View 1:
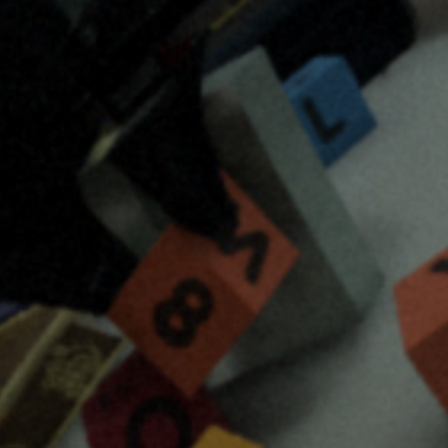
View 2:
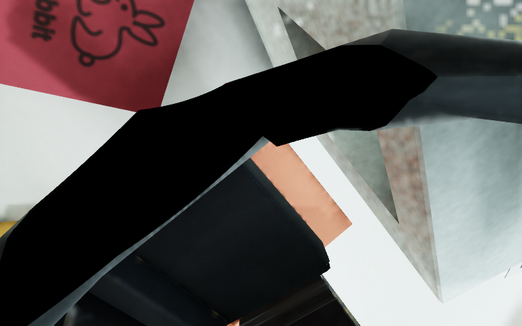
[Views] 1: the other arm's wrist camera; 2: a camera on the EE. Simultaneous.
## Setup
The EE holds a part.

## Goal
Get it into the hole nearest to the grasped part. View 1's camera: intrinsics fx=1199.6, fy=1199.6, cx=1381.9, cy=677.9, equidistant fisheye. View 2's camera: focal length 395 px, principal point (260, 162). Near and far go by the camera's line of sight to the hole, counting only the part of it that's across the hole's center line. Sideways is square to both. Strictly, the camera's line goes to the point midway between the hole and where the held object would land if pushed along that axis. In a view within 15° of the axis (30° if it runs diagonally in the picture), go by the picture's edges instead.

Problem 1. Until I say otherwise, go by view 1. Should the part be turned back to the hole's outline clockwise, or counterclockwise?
clockwise
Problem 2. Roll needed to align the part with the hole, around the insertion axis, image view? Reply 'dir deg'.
cw 19
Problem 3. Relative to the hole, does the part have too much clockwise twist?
No.
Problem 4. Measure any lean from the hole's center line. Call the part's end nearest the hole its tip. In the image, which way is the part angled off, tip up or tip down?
Tip down
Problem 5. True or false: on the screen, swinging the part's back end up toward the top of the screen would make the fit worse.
True
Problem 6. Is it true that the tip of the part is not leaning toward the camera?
Yes
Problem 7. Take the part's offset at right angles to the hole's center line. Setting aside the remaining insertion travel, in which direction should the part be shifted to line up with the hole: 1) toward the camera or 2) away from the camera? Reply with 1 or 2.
2
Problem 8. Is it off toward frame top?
No
